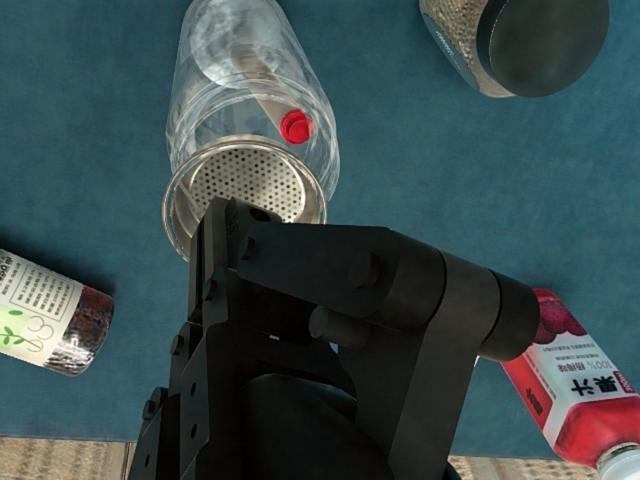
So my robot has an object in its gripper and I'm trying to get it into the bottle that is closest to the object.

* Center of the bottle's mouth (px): (258, 172)
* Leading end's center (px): (246, 197)
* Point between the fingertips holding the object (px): (236, 239)
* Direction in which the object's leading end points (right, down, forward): [-0.10, -0.52, 0.85]
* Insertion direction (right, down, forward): [-0.16, -0.55, 0.82]
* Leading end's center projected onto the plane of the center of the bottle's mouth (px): (243, 176)
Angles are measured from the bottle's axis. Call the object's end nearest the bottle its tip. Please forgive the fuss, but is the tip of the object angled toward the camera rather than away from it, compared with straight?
No
